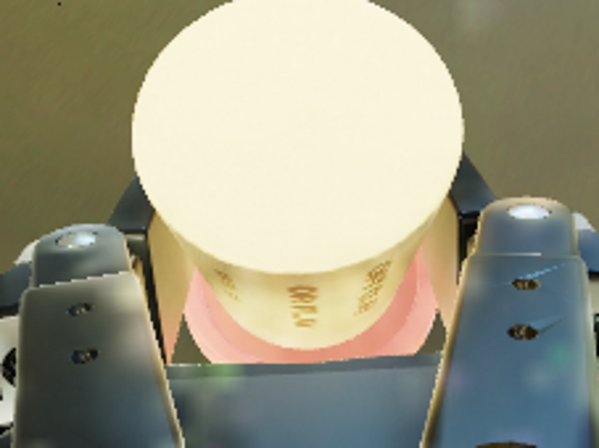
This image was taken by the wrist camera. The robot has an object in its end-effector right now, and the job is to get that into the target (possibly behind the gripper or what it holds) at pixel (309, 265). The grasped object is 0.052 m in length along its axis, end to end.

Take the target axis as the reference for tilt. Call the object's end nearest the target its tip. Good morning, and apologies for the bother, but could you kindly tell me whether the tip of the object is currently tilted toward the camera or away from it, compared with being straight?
Away
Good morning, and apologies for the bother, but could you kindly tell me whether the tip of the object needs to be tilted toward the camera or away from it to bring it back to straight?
Toward
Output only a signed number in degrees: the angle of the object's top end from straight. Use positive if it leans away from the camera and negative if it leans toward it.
-8.8
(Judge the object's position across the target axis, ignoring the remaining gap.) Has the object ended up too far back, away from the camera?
No
